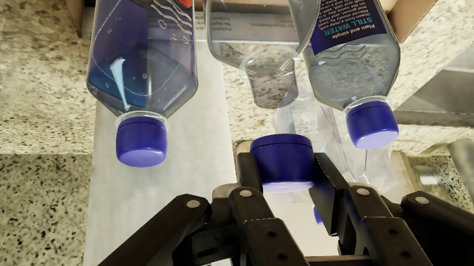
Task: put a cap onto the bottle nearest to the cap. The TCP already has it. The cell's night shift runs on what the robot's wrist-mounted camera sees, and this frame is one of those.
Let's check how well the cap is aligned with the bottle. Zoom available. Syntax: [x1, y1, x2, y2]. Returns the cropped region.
[200, 40, 370, 210]
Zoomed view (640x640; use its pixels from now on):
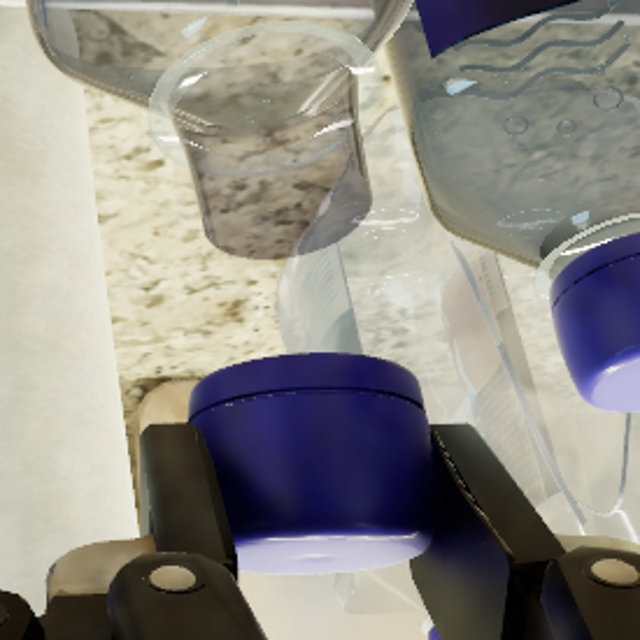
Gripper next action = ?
Swing the cap's back end 7.5 deg right and 8.1 deg closer to the camera, pivoting on its leading end. Shift the cap 0.002 m right and 0.002 m closer to the camera. Then push it straight on.
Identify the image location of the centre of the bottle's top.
(287, 214)
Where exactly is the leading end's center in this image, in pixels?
(303, 387)
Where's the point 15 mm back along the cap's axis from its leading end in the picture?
(310, 502)
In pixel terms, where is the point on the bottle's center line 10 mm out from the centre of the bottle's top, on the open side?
(300, 277)
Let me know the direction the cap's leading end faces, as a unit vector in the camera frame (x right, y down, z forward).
[-0.02, -0.95, 0.32]
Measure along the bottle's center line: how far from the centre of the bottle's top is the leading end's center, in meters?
0.025 m
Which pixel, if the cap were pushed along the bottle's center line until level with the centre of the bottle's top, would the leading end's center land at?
(271, 226)
